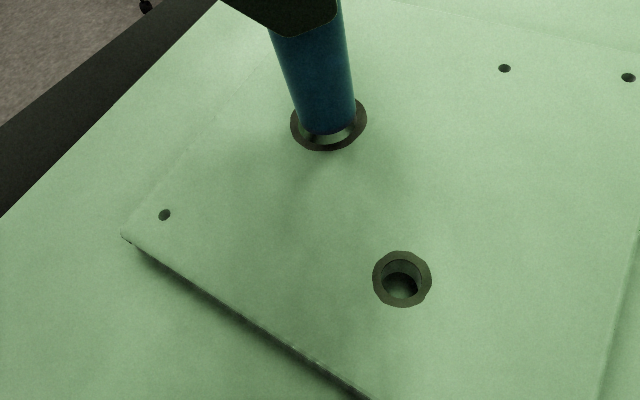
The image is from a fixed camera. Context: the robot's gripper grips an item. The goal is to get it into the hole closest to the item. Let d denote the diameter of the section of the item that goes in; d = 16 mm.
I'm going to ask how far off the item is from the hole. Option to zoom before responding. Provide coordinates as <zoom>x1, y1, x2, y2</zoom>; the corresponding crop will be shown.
<zoom>250, 20, 430, 200</zoom>
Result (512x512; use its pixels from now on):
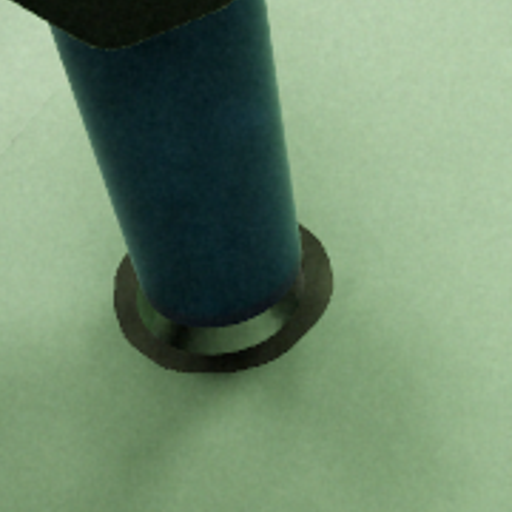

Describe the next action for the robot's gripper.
It's lined up and straight, so push it straight in.

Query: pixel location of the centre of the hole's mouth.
[218, 284]

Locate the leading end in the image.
[220, 265]

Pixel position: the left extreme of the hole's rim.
[134, 301]

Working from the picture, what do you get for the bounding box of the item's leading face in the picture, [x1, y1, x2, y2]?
[140, 203, 301, 331]

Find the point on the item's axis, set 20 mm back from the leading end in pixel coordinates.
[180, 97]

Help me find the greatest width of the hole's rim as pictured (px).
171 px

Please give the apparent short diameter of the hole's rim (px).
131 px

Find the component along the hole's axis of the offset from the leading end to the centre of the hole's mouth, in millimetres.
3.1 mm

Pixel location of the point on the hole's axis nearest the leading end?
[214, 263]

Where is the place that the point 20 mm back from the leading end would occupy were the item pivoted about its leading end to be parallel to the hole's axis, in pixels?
[188, 97]

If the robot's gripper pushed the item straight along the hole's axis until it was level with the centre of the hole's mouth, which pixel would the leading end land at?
[224, 286]
